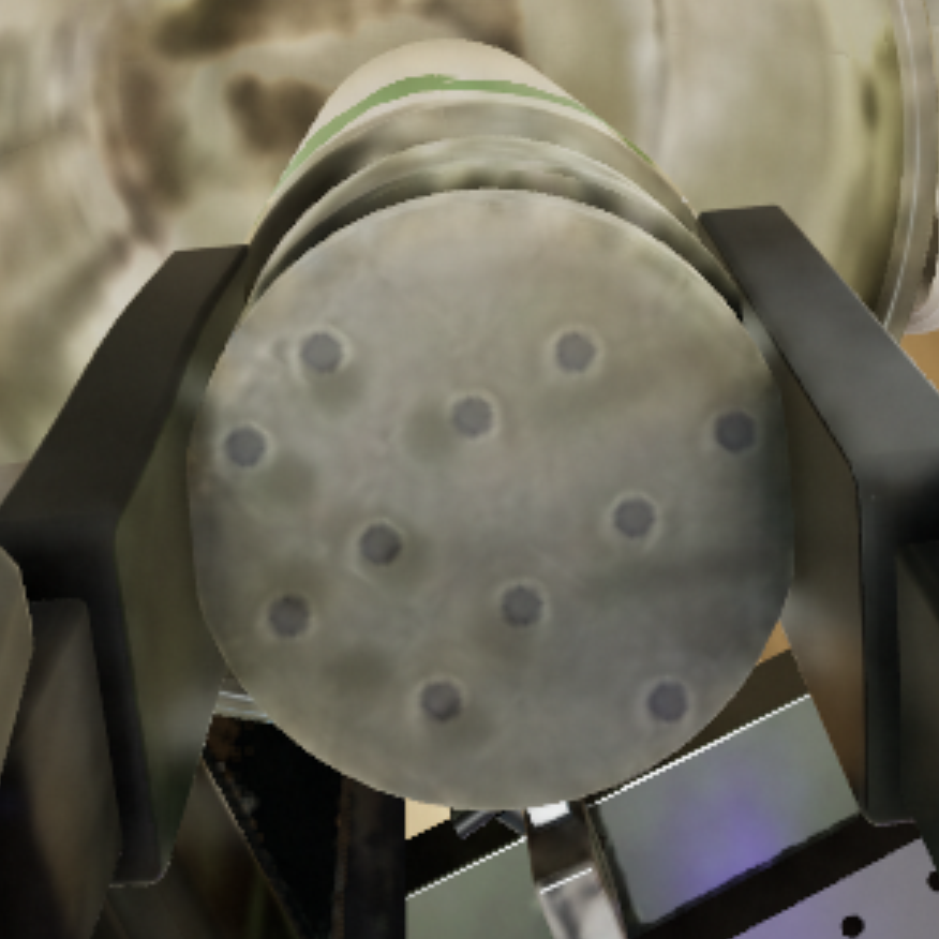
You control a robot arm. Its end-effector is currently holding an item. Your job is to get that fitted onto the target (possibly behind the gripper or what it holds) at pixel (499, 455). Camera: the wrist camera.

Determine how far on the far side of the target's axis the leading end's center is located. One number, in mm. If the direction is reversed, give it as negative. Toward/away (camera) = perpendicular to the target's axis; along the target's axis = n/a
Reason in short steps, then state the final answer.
Leading end at [489, 473], target at [499, 455]
Gap along the axis ≈ 2.7 mm
Pushed straight on, it lands at [486, 453]
Its miss has a component of 3.8 px nearer to the camera
Scale that way ≈ 14.09 px/mm
Offset = 3.8 / 14.09 = 0.3 mm
=> -0.3
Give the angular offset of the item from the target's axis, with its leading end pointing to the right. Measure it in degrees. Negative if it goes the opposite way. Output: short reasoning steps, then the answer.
Leading end at [489, 473]
10 mm back along its center line: [495, 562]
If it were straight, that would be at [505, 562]
The difference has a component of 9.8 px to the left
At about 17.58 px/mm, that's 9.8 / 17.58 = 0.6 mm
Its back end leans asin(0.6 / 10) = 3° that way, so its leading end points to the right
=> 3
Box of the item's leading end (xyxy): [200, 187, 779, 756]
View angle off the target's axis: 27 degrees
